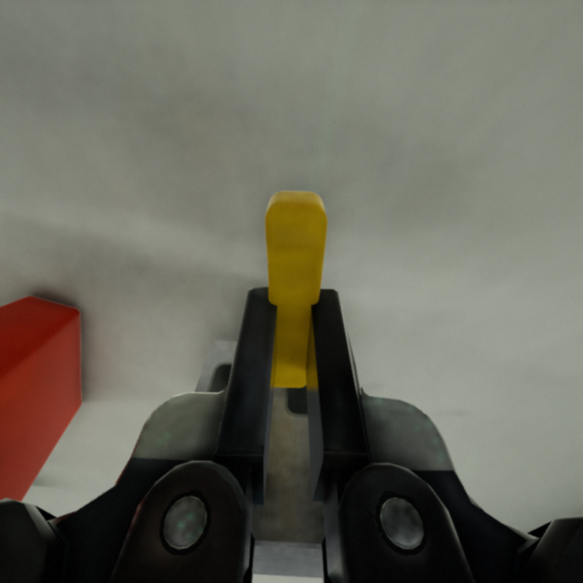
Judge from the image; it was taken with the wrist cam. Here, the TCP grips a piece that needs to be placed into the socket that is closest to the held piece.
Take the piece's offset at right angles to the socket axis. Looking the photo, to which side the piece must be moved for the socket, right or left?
Right
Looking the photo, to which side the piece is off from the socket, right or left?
Left
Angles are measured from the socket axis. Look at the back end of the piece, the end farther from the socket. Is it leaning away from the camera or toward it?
Away
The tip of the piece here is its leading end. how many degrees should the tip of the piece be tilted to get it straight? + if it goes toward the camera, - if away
-2°
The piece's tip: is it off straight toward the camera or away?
Toward, by 2°.
